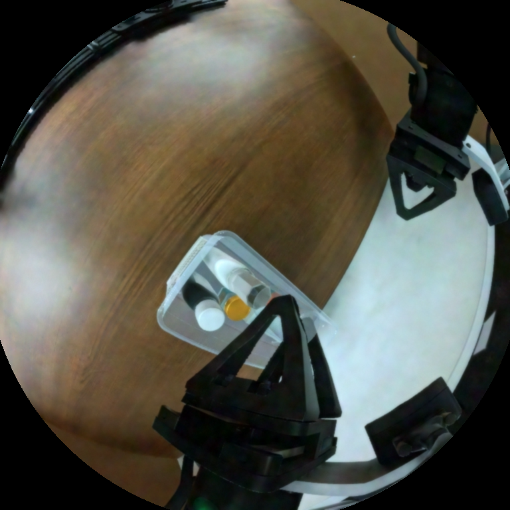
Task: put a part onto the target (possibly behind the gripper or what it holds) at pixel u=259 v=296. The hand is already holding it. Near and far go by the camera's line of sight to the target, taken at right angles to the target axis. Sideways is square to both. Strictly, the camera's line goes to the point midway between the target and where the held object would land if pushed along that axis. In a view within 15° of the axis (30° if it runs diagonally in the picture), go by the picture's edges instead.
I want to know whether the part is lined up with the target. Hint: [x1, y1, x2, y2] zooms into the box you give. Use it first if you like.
[200, 250, 300, 350]
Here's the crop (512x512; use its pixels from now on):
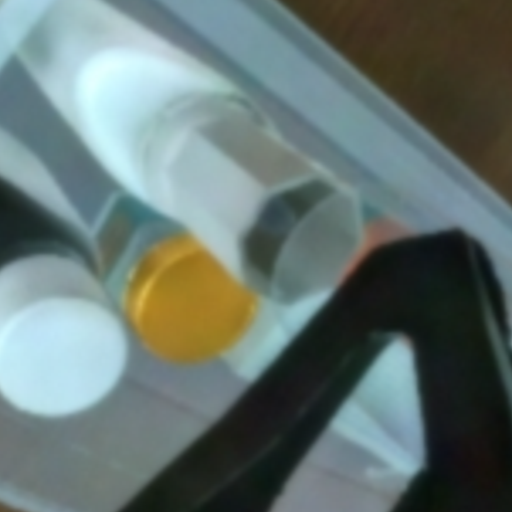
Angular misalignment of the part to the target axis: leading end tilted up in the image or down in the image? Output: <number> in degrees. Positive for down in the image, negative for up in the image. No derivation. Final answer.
-0.9
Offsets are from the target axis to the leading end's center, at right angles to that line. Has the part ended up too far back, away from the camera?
Yes
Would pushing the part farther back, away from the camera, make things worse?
Yes
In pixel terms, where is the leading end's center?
(356, 269)
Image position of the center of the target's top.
(303, 240)
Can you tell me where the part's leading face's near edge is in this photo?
(298, 221)
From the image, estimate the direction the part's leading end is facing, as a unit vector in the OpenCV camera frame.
[-0.44, -0.22, 0.87]
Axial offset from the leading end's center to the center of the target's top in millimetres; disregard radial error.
12.0 mm
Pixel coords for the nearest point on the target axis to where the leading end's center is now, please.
(337, 269)
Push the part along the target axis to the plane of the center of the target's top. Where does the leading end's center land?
(321, 241)
